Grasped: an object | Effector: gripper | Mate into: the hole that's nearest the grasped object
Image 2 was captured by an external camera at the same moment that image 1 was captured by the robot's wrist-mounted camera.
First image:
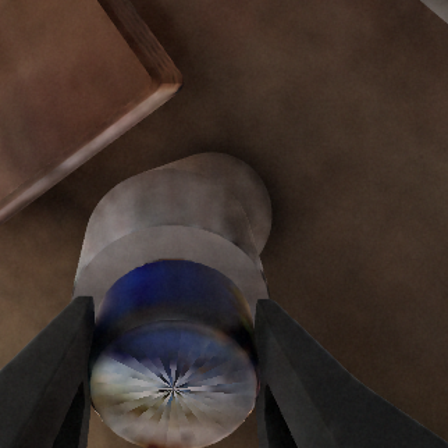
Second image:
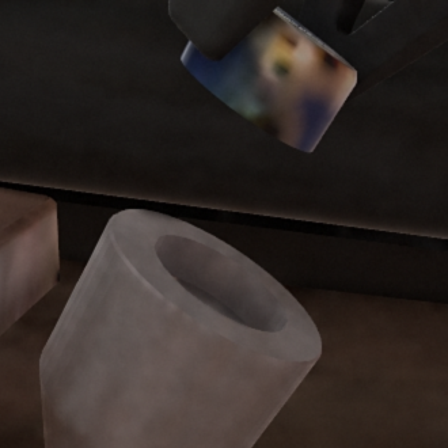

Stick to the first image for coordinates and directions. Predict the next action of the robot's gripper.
Shift the object 0.6 mm left and 17.6 mm farther from the camera. Then slide it straight in.
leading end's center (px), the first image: (174, 327)
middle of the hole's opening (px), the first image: (170, 314)
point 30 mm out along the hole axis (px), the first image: (173, 403)
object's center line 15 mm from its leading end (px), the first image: (173, 384)
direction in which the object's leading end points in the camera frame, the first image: [0.00, -0.36, 0.93]
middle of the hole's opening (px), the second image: (223, 282)
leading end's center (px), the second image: (249, 104)
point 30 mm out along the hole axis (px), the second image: (306, 150)
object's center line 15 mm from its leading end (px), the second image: (292, 29)
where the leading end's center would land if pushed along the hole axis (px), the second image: (177, 231)
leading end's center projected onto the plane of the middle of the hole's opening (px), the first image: (171, 250)

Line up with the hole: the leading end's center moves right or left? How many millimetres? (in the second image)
right, 13.4 mm

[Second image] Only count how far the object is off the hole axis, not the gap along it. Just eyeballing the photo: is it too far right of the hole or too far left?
It's too far left.
